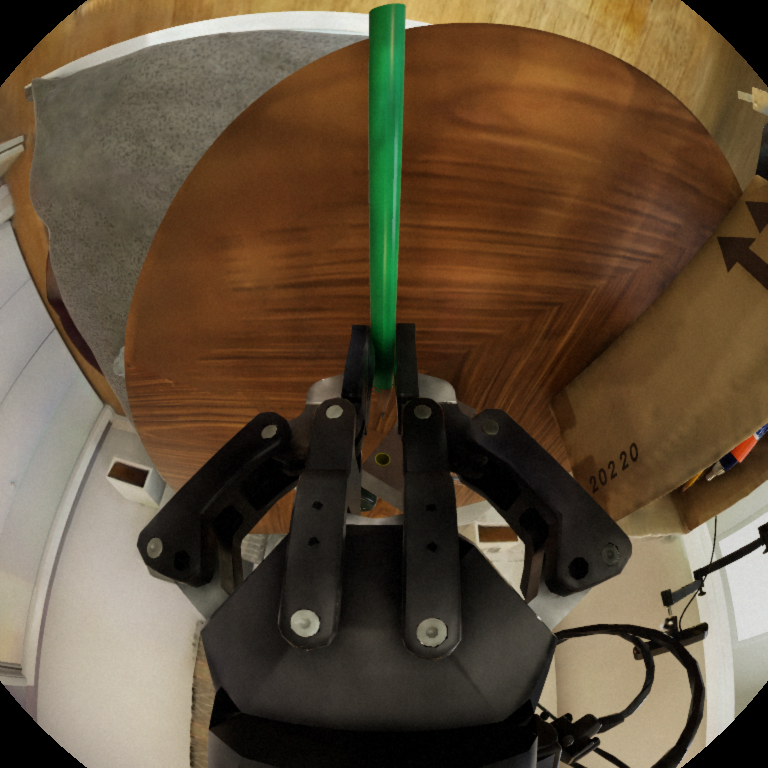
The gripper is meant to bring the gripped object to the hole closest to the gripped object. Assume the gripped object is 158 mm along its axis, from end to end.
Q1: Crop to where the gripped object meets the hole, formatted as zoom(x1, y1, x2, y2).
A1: zoom(320, 340, 460, 480)
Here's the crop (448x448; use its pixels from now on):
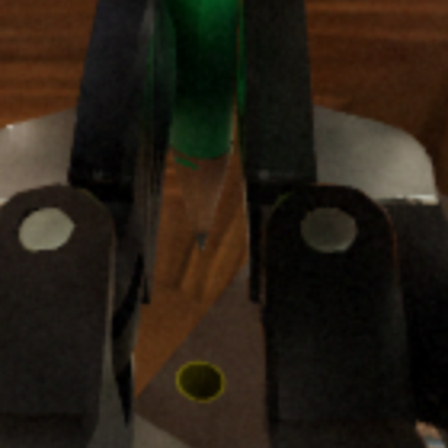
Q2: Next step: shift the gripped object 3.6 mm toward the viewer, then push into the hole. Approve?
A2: Yes. It's already straight, so go ahead.
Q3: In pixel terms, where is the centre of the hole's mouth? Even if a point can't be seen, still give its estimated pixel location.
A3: (200, 381)
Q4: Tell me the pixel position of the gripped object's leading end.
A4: (200, 249)
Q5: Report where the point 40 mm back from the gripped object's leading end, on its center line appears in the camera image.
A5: (203, 49)
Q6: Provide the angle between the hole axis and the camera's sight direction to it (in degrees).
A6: 30°
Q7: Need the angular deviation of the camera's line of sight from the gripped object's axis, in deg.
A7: 37°
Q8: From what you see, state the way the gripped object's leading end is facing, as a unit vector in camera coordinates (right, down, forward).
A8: [-0.01, 0.68, 0.73]
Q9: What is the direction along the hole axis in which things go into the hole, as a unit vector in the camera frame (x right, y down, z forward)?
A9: [0.00, 0.69, 0.73]
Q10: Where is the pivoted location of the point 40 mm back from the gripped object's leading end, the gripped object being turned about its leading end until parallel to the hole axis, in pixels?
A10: (200, 48)
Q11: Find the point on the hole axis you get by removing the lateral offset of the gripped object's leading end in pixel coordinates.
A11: (200, 269)
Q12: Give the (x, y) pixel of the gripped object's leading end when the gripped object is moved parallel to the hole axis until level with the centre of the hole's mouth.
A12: (200, 363)
